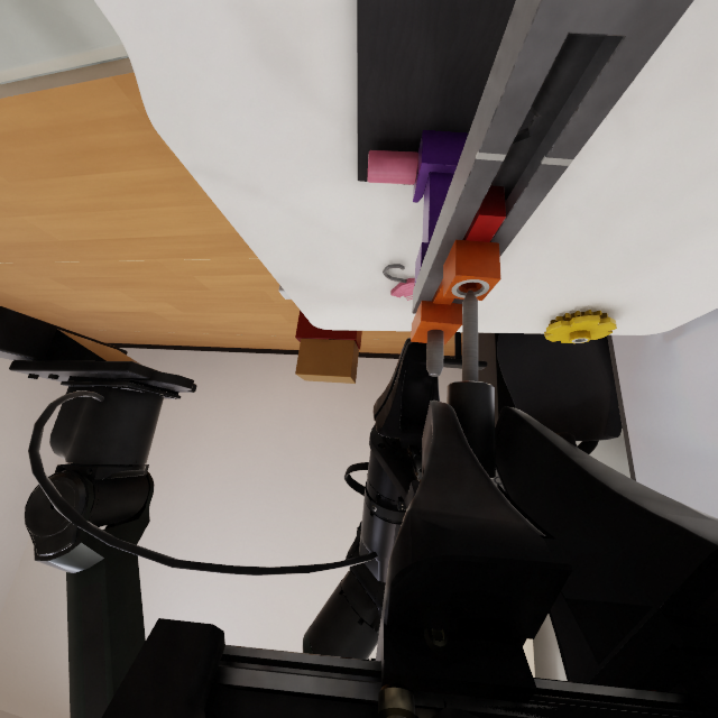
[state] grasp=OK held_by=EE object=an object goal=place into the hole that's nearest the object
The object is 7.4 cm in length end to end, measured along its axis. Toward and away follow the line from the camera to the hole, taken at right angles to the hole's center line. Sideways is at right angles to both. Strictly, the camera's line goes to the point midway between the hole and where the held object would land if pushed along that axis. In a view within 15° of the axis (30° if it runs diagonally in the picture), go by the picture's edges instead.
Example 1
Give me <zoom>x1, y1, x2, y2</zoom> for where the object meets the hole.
<zoom>420, 230, 540, 350</zoom>
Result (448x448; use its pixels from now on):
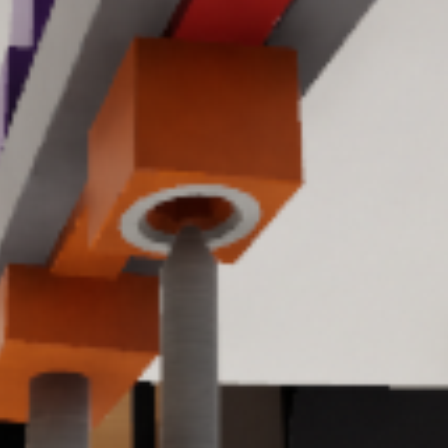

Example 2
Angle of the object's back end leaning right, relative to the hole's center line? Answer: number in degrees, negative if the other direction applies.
-1

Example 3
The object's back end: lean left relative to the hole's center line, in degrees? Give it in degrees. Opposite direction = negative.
1

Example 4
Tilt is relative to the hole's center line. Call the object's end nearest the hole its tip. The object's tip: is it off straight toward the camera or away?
Toward, by 4°.

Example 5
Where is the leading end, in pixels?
(189, 227)

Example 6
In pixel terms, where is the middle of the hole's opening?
(188, 221)

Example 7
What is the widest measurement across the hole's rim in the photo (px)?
95 px

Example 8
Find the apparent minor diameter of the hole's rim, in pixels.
45 px

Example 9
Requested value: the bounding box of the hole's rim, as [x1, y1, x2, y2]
[141, 197, 236, 243]

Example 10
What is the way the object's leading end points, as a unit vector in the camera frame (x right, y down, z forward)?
[0.09, -0.97, 0.22]

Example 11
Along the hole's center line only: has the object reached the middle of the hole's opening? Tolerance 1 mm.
Yes

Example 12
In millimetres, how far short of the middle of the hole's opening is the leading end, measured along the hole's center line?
0.7 mm

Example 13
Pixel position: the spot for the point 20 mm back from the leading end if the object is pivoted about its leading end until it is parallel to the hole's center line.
(192, 390)

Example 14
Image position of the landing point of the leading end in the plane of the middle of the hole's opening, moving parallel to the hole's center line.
(189, 221)
